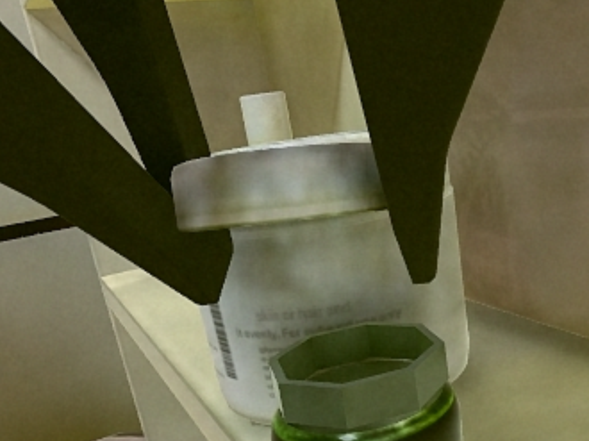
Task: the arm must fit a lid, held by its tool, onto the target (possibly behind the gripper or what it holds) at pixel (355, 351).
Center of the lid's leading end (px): [296, 219]
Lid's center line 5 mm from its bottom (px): [291, 185]
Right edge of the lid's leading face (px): [407, 207]
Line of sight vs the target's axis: 70°
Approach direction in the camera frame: [0.11, 0.95, 0.30]
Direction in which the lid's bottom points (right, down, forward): [0.11, 0.98, 0.14]
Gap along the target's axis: 21.1 mm
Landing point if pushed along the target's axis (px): [320, 353]
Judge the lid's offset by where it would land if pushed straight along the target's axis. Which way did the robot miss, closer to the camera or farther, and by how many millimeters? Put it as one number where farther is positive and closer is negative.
+1.6 mm
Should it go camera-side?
Yes.
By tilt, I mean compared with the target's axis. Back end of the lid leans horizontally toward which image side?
Right
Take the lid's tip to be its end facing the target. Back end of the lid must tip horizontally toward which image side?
Left
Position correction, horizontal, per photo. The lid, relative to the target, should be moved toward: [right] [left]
Right
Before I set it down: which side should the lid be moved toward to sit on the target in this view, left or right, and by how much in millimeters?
Right, 5.3 millimeters
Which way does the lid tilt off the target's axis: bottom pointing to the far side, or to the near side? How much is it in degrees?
Near side, 9°
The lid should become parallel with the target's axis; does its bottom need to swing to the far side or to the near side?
Far side
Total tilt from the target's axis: 9°
